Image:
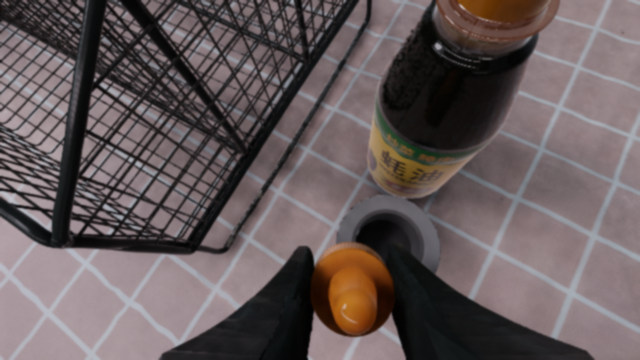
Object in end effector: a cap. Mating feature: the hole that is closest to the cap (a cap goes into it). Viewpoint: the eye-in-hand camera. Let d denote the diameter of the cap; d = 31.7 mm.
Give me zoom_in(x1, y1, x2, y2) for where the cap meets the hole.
zoom_in(230, 150, 440, 360)
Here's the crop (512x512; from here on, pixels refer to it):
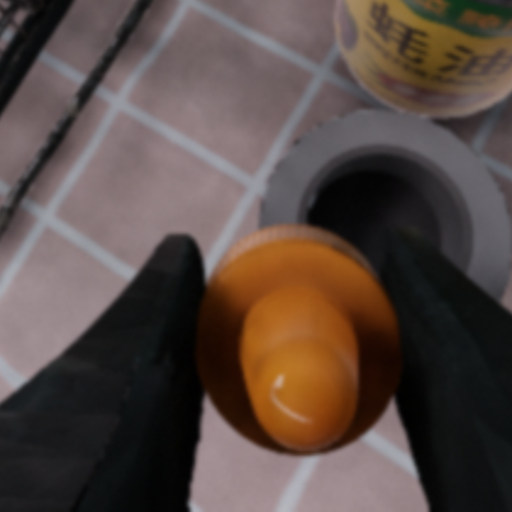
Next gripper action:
Swing the cap's rear end 8° up in the image, pivoting on its leading end. Move the cap 19 mm right and 17 mm up in the image. Then guide it straight in.
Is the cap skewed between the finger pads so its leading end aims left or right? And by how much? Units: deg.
1° right
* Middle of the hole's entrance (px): (383, 230)
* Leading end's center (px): (294, 319)
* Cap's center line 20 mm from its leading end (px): (297, 347)
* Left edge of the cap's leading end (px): (201, 319)
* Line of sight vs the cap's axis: 11°
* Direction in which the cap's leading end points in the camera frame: [0.09, 0.15, 0.98]
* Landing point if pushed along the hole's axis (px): (294, 313)
